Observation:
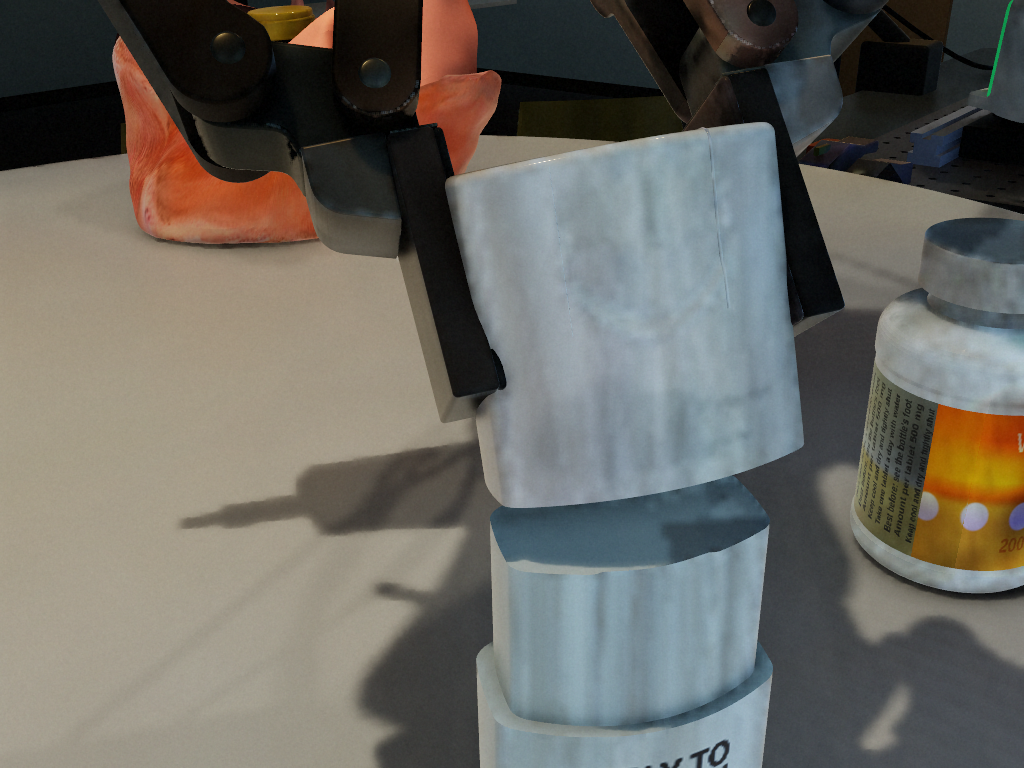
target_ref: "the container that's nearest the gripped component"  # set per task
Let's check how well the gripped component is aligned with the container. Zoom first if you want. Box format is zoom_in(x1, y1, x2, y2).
zoom_in(270, 110, 850, 690)
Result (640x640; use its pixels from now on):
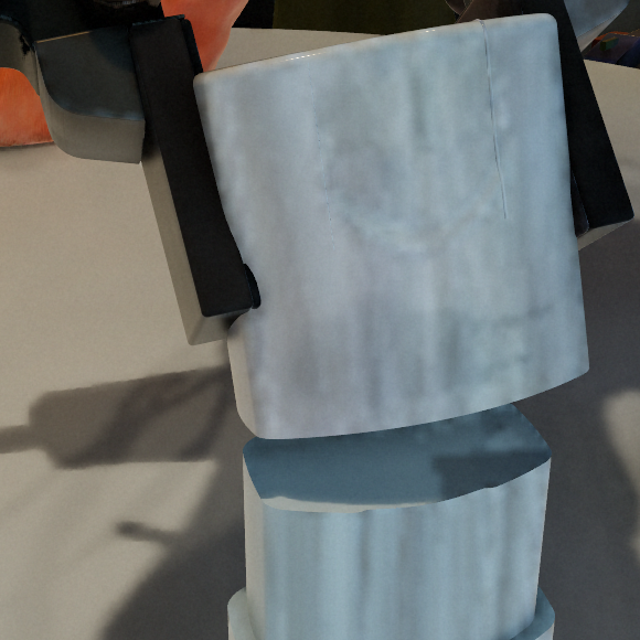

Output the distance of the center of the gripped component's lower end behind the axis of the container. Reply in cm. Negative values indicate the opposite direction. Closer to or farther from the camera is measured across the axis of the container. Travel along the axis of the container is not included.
0.4

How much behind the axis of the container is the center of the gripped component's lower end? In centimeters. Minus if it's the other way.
0.4

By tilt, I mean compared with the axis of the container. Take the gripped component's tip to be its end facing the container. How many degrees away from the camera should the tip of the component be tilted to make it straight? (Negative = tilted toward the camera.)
13.4°

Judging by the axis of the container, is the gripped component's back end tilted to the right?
No

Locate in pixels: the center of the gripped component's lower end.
[410, 389]

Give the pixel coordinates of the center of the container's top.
[395, 447]

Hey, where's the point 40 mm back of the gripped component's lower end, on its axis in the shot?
[366, 84]

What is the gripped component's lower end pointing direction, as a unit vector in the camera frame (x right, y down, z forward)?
[0.16, 0.97, 0.20]

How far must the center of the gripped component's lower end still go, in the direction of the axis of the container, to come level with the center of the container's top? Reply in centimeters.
0.7 cm

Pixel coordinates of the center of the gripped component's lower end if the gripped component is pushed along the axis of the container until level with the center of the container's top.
[408, 432]
